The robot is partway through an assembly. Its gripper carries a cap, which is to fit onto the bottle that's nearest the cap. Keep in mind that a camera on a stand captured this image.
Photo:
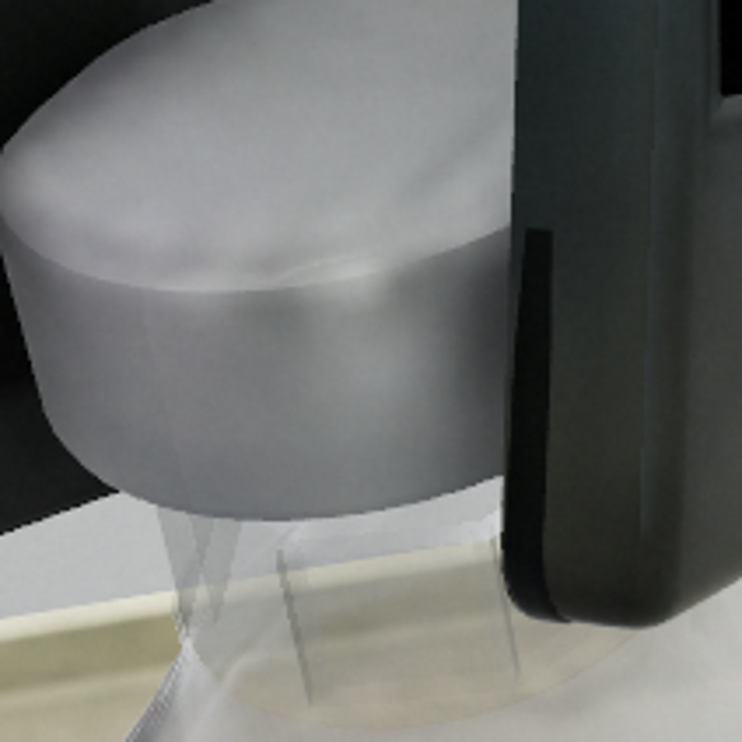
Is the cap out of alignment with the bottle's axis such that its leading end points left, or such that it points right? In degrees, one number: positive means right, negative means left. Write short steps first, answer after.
Leading end at [378, 334]
10 mm back along its center line: [337, 145]
If it were straight, that would be at [339, 146]
The difference has a component of 1.6 px left
At about 23.19 px/mm, that's 1.6 / 23.19 = 0.1 mm
Its rear end leans asin(0.1 / 10) = 1° that way, so its leading end points right
Answer: 1

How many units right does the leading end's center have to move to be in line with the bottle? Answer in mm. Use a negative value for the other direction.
0.8

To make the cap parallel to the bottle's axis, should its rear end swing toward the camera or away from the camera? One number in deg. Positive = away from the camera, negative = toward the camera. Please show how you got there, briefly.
Leading end at [378, 334]
10 mm back along its center line: [337, 145]
If it were straight, that would be at [339, 146]
The difference has a component of 1.7 px away from the camera
At about 10.92 px/mm, that's 1.7 / 10.92 = 0.2 mm
Its rear end leans asin(0.2 / 10) = 1° that way, so its leading end points toward the camera
Answer: -1

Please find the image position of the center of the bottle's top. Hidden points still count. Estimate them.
[410, 401]

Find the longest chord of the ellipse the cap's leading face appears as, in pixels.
668

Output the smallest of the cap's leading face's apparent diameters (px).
339

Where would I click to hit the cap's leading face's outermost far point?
[347, 182]

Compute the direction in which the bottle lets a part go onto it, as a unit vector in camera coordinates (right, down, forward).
[0.08, 0.89, 0.45]

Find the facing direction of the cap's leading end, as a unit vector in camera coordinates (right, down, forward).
[0.09, 0.89, 0.44]

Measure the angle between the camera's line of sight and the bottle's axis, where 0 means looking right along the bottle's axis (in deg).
57

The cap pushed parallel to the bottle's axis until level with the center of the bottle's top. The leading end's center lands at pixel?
[396, 426]
